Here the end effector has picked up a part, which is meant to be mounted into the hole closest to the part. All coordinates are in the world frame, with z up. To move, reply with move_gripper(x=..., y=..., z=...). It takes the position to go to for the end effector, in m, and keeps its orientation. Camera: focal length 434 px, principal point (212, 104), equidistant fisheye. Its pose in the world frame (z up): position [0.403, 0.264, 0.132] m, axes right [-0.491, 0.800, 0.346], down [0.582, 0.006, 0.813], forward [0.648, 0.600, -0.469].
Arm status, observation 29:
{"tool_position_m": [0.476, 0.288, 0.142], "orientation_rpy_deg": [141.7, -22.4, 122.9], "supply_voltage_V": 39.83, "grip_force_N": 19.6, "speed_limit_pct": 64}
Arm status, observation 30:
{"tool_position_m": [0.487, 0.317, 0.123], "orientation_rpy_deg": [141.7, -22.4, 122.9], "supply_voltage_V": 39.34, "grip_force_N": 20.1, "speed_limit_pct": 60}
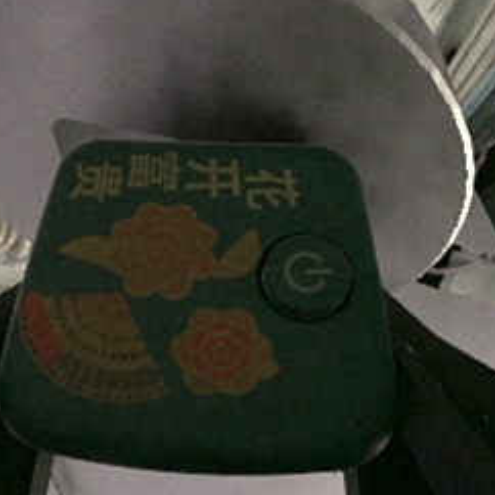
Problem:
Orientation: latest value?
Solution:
[141.7, -22.4, 122.9]
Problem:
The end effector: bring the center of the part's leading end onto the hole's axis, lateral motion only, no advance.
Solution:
move_gripper(x=0.502, y=0.314, z=0.120)
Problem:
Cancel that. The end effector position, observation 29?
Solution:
[0.476, 0.288, 0.142]
